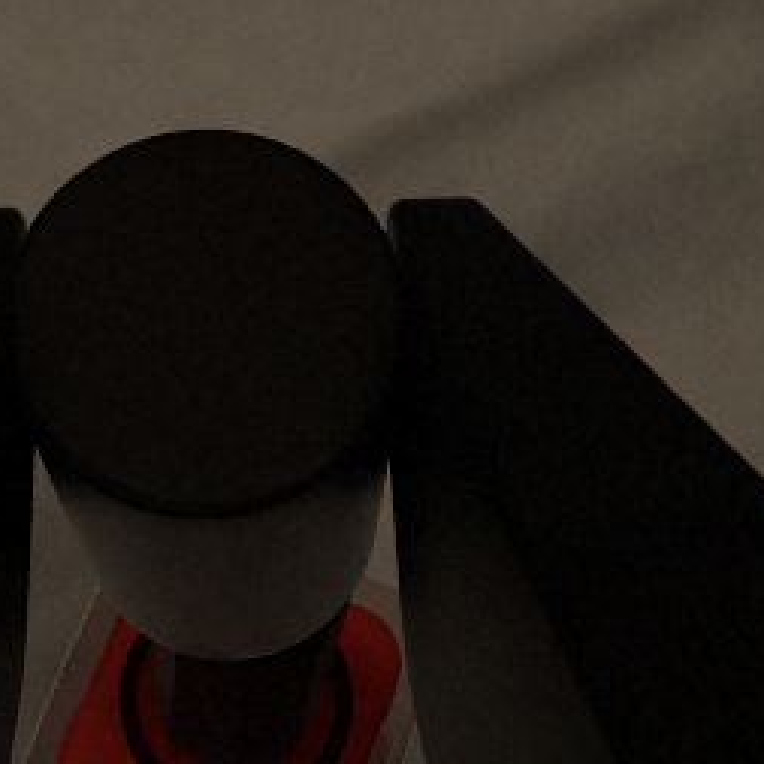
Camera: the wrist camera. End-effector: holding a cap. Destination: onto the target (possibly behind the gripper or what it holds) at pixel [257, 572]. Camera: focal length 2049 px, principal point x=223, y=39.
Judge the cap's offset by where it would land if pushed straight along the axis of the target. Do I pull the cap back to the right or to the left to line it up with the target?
right
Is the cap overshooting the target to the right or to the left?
left
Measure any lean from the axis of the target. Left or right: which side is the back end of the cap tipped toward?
Left
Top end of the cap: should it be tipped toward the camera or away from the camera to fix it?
away
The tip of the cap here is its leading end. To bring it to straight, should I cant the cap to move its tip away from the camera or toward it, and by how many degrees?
Tip toward the camera, 7°
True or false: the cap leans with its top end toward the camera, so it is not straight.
True
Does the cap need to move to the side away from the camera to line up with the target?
Yes
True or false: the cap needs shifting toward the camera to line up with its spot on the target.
False
